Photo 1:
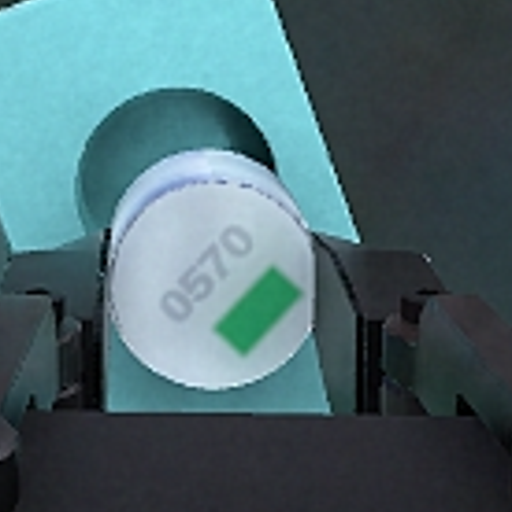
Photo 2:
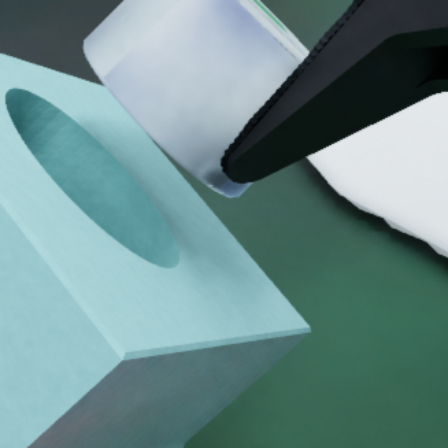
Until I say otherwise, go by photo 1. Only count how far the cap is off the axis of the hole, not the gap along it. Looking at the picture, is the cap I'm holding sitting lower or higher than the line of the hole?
lower
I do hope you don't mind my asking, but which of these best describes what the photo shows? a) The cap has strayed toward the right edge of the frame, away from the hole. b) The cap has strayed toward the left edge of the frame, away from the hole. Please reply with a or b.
a
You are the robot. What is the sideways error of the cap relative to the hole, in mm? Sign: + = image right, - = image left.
+5 mm
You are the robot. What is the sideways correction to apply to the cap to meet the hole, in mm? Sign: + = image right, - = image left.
-5 mm
